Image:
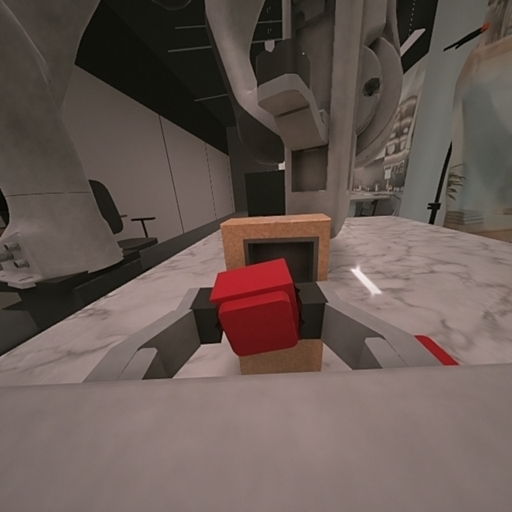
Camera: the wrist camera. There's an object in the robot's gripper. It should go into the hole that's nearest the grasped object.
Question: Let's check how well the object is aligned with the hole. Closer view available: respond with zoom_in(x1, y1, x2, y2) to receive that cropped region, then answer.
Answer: zoom_in(190, 190, 370, 370)
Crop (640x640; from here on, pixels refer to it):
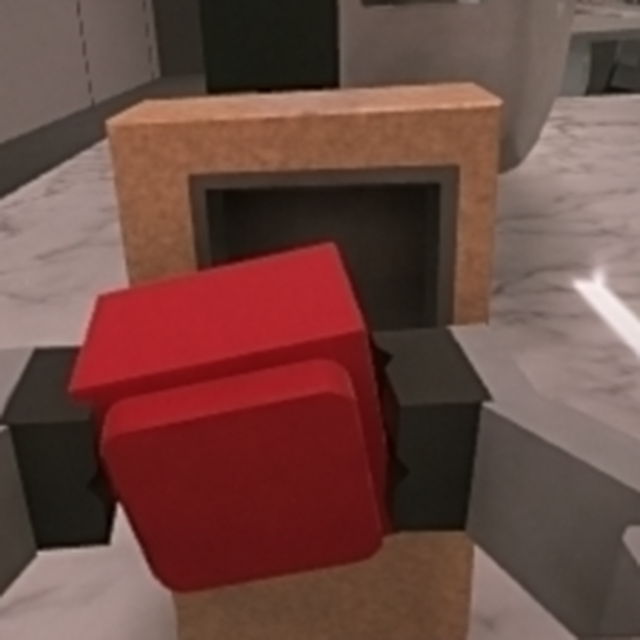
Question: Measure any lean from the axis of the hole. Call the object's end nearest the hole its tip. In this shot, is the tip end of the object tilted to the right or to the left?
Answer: It's tilted to the left.
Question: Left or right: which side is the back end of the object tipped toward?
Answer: Right
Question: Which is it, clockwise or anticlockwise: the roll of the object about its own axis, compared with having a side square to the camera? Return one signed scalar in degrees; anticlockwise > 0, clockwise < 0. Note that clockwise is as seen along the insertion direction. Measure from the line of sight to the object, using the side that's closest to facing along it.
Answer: 10.3
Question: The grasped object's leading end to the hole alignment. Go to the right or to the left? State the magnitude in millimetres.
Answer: Right, 10.1 mm
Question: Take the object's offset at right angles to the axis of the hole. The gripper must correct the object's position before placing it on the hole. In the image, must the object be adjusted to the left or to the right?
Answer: To the right
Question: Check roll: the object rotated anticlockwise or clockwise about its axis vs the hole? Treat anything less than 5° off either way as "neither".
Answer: Anticlockwise
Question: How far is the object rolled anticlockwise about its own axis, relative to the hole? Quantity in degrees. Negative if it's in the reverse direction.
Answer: 8.7
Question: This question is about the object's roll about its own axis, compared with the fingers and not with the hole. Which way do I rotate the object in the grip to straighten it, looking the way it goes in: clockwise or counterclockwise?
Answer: clockwise
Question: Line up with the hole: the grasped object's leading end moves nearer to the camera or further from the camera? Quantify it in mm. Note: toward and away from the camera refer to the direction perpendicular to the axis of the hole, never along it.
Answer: Nearer, 6.8 mm
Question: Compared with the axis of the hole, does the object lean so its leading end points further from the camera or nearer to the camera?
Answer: Nearer
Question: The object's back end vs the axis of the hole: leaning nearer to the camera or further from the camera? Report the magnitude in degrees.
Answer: Further, 5.6°
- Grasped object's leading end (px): (241, 362)
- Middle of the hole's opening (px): (322, 292)
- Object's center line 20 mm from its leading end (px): (247, 474)
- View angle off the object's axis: 38.0°
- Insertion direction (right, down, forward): [0.15, -0.34, 0.93]
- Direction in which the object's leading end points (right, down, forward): [-0.03, -0.45, 0.89]
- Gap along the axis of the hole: 13.1 mm
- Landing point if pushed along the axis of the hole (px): (252, 319)
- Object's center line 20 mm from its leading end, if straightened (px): (216, 456)
